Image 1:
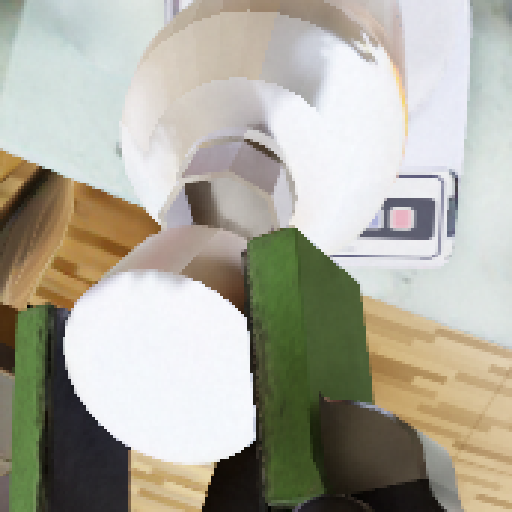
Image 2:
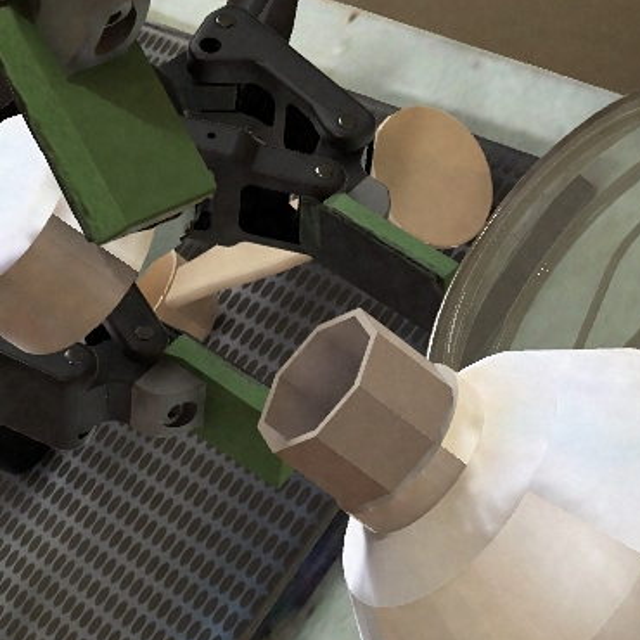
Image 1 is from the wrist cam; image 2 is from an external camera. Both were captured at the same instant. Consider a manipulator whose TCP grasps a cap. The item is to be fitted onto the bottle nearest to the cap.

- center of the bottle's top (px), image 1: (219, 228)
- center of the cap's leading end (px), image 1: (206, 318)
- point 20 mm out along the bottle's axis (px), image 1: (200, 274)
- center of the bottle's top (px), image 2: (315, 379)
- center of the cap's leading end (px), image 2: (81, 261)
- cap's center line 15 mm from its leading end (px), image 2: (11, 214)
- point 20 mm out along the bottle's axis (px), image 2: (223, 310)
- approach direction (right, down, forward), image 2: [0.70, 0.56, 0.45]
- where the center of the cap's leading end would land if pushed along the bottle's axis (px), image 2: (282, 409)
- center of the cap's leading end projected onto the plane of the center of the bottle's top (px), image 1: (247, 208)
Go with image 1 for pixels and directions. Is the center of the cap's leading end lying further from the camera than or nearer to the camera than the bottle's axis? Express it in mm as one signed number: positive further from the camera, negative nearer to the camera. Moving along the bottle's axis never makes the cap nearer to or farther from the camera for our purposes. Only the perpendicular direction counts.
-6.9
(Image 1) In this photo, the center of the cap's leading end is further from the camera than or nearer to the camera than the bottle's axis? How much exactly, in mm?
nearer, 6.9 mm
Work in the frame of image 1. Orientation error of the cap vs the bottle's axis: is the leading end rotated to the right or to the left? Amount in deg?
right, 9°
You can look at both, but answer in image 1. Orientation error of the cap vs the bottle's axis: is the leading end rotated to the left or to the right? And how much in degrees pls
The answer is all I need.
right, 9°
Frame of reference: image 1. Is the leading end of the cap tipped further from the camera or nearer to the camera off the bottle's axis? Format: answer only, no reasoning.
further
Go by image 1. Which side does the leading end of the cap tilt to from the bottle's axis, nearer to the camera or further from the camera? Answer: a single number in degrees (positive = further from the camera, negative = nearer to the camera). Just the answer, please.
2
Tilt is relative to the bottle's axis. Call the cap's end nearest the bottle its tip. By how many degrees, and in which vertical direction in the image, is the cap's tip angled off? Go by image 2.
2° up
